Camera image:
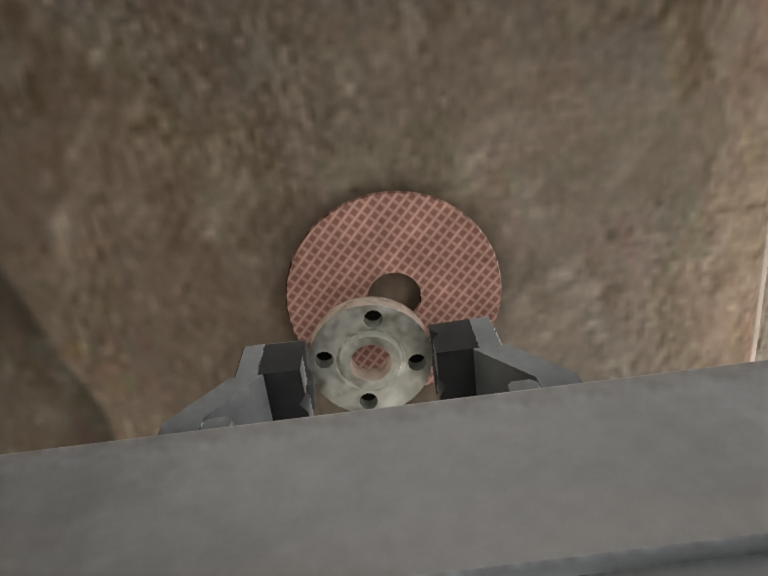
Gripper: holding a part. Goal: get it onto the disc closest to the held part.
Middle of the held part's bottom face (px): (370, 351)
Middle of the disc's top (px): (394, 297)
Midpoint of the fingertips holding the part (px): (370, 354)
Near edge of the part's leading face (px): (363, 296)
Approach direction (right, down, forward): [-0.05, -0.38, 0.92]
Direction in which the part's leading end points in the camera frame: [-0.05, -0.39, 0.92]
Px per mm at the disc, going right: 3.4
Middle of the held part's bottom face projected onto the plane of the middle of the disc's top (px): (366, 298)
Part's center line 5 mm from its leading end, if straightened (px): (370, 361)
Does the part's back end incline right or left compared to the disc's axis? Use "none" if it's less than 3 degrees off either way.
none
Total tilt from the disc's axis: 0 degrees
